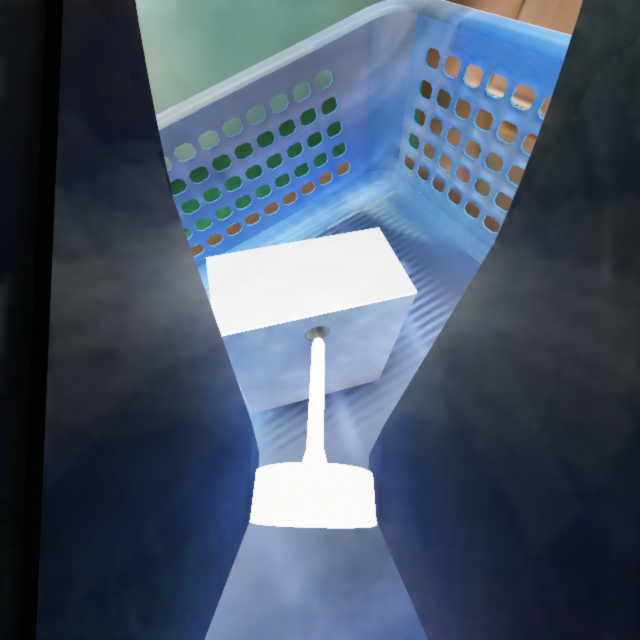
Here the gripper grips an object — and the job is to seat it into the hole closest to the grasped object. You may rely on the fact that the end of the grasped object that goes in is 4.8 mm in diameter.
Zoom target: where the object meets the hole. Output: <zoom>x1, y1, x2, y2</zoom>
<zoom>250, 300, 390, 440</zoom>
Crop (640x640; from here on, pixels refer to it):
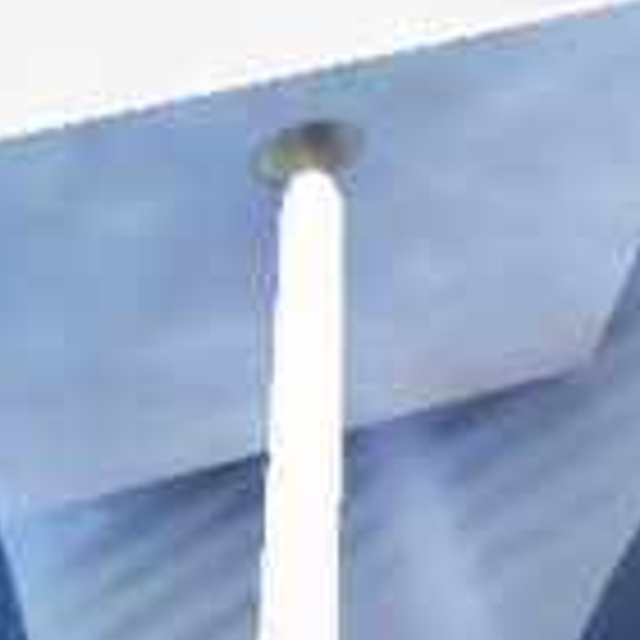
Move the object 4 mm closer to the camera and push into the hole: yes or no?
No. Swing the object's back end 16.9° right and 4.4° farther from the camera, pivoting on its leading end. Then make that move, and guide it straight in.
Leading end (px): (312, 182)
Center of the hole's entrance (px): (308, 153)
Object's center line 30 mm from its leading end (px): (301, 556)
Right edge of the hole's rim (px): (357, 136)
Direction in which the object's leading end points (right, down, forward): [0.02, -0.81, 0.58]
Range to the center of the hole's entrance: 11.2 cm
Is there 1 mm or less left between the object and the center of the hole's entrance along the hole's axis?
Yes
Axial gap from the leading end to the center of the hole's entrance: 1 mm
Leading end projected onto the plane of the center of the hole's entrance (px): (310, 175)
